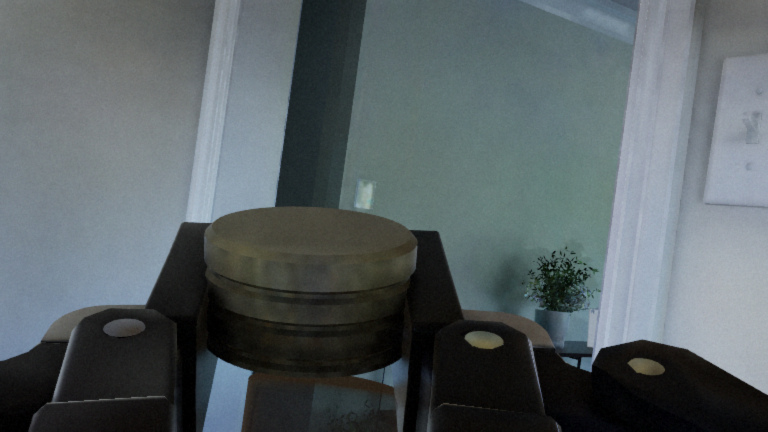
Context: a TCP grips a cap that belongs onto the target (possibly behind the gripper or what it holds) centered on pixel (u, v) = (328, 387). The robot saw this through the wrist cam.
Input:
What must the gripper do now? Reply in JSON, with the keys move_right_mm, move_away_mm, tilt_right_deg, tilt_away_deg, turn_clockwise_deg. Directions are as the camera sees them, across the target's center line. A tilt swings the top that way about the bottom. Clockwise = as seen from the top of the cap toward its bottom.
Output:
{"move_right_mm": 4.3, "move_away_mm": 3.8, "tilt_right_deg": 4, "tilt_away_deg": 13, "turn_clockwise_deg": 0}
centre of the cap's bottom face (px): [307, 337]
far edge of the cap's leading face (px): [311, 303]
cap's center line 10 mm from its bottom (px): [310, 273]
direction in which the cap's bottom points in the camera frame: [-0.07, 0.97, 0.22]
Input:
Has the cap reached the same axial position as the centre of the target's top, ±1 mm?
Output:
no
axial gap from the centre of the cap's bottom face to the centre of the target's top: 7.8 mm
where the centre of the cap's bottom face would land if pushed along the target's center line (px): [300, 388]
